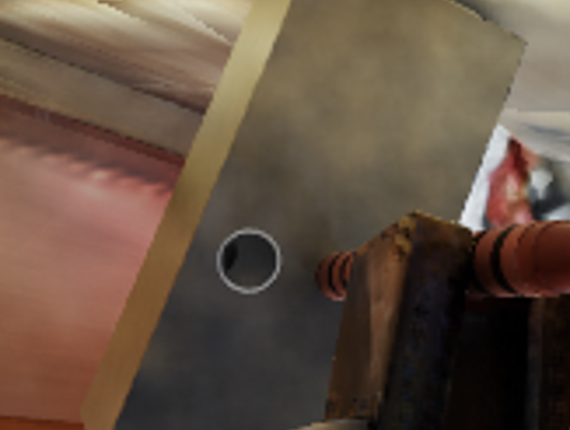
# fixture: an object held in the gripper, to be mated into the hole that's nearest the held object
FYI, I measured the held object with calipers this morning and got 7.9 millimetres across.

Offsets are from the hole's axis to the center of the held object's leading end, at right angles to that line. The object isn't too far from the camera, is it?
Yes, it is.
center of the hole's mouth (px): (249, 260)
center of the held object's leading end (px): (336, 277)
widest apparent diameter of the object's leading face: 45 px
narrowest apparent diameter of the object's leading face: 42 px
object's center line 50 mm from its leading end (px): (458, 266)
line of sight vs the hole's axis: 13°
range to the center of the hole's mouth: 16.8 cm
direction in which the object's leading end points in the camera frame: [-0.42, 0.08, 0.90]
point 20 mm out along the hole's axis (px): (279, 268)
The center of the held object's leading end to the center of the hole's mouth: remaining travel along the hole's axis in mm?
Can't tell exactly when looking along the axis: roughly 0 to 15 mm. A look from the side would settle it.
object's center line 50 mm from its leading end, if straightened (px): (456, 304)
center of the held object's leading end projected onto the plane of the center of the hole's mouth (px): (334, 276)
